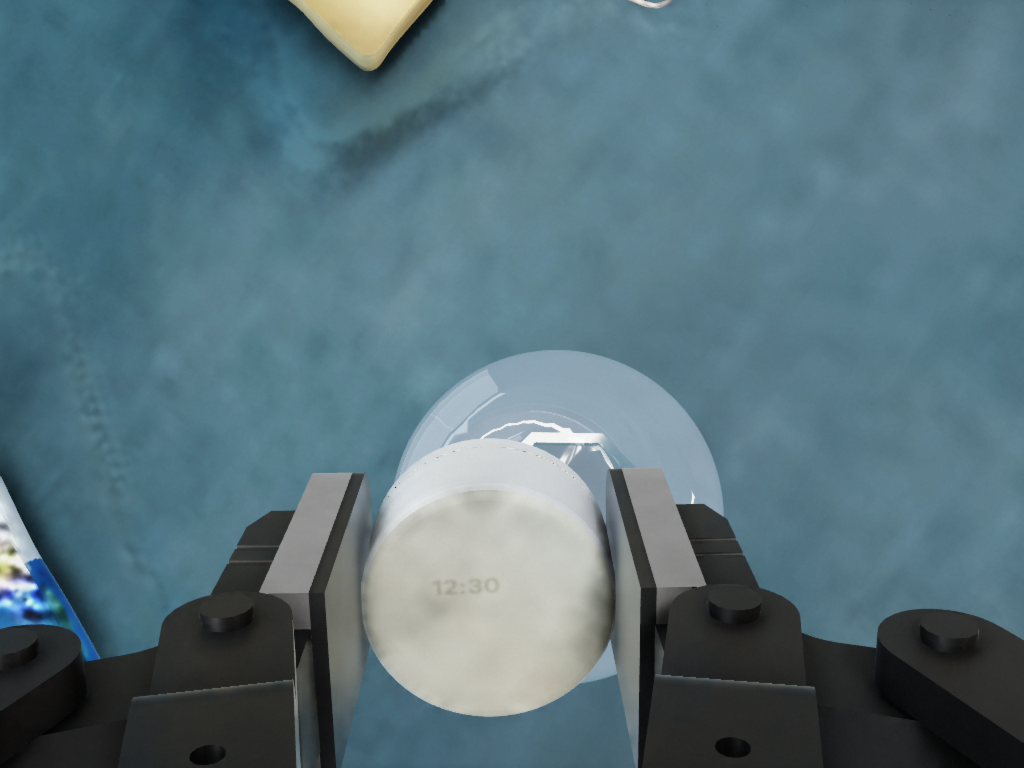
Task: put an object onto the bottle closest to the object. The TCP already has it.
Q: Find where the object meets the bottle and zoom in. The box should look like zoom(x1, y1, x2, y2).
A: zoom(260, 198, 830, 768)
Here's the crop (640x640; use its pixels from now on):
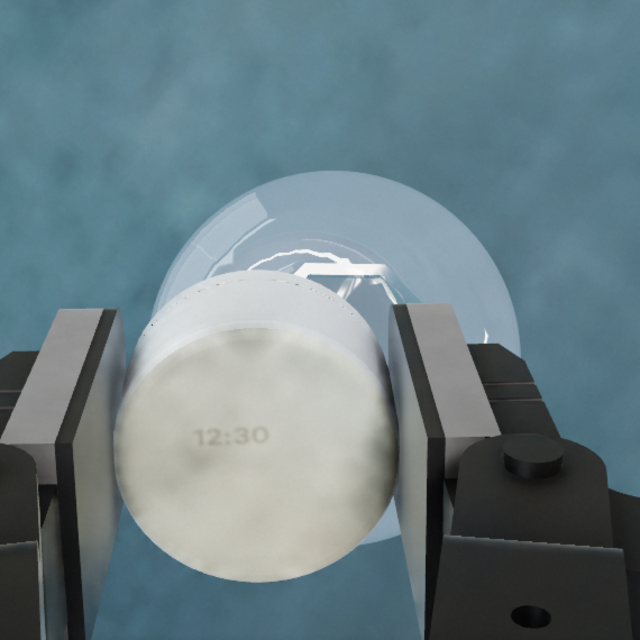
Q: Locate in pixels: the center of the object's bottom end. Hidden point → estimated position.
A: (258, 392)
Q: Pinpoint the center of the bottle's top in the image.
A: (343, 360)
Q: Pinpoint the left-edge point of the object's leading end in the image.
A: (126, 392)
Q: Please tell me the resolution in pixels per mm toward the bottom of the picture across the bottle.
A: 7.9
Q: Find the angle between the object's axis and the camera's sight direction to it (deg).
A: 25
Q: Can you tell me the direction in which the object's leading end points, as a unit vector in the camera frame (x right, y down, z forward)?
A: [0.00, -0.30, 0.95]
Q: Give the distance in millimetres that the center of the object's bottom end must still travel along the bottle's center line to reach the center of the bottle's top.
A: Unclear from nearly end-on: roughly 0 to 12 mm. A look from the side would settle it.
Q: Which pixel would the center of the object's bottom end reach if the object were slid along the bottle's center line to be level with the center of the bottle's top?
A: (259, 388)
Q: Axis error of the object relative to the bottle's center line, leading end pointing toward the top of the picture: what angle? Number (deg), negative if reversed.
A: 22
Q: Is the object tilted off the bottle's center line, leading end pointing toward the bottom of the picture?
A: no
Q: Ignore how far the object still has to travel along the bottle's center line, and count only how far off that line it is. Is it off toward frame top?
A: No
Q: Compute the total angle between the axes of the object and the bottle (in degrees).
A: 22
